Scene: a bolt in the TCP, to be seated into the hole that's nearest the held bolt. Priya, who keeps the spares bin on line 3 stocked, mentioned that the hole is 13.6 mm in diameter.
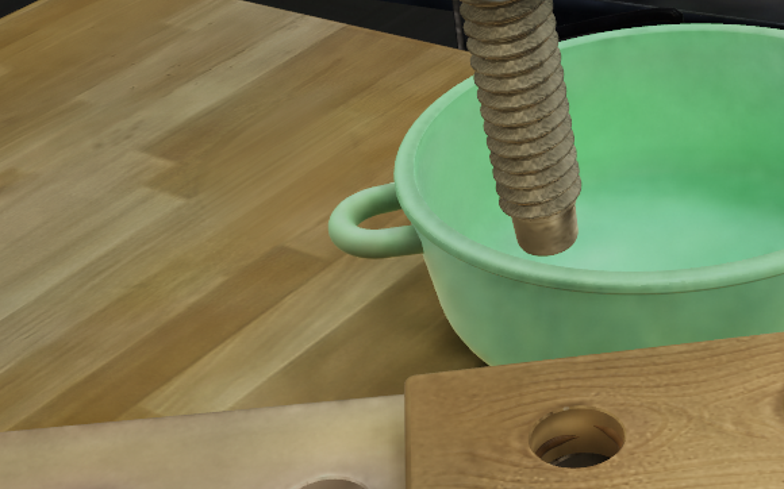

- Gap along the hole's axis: 3.05 cm
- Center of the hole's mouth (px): (577, 436)
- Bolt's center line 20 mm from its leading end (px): (525, 116)
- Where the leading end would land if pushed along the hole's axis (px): (567, 414)
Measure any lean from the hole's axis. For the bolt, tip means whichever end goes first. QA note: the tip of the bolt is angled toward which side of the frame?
Right
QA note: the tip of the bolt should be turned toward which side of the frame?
Left
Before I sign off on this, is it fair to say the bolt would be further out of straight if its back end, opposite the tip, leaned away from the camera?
No
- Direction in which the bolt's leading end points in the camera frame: [0.21, 0.78, 0.59]
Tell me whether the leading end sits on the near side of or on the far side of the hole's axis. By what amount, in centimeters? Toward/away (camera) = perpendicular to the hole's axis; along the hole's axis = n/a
0.52 cm to the far side
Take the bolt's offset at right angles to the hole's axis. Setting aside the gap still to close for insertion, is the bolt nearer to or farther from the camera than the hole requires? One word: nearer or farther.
farther
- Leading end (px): (548, 240)
